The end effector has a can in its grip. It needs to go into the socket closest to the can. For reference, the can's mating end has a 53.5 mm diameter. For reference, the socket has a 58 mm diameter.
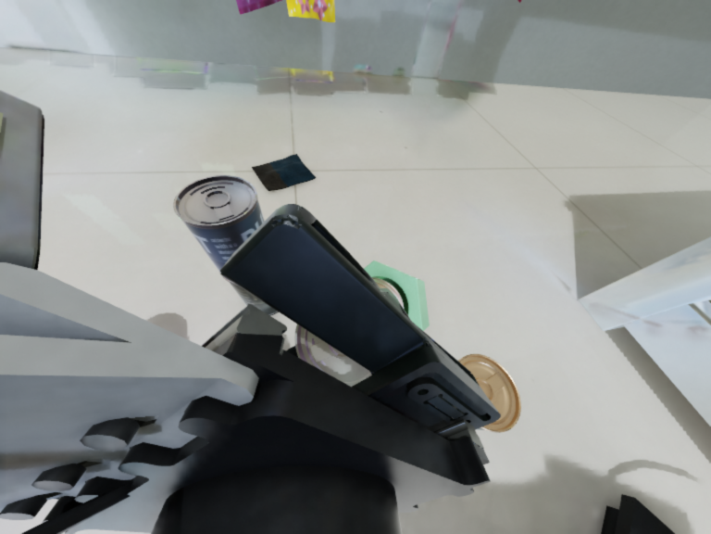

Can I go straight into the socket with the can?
Not yet. Swing the can's tail end 12° up in the image and 5° away from the camera, pivoting on its leading end. Then guide it straight in.
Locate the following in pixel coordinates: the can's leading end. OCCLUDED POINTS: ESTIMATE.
(373,307)
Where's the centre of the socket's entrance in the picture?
(377,307)
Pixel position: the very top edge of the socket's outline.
(372,276)
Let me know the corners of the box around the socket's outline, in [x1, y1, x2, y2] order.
[350, 276, 408, 339]
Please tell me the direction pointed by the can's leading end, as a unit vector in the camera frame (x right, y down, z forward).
[0.31, -0.08, 0.95]
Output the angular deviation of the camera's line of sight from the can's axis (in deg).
20
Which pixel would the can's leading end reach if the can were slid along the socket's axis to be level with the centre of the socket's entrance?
(378,306)
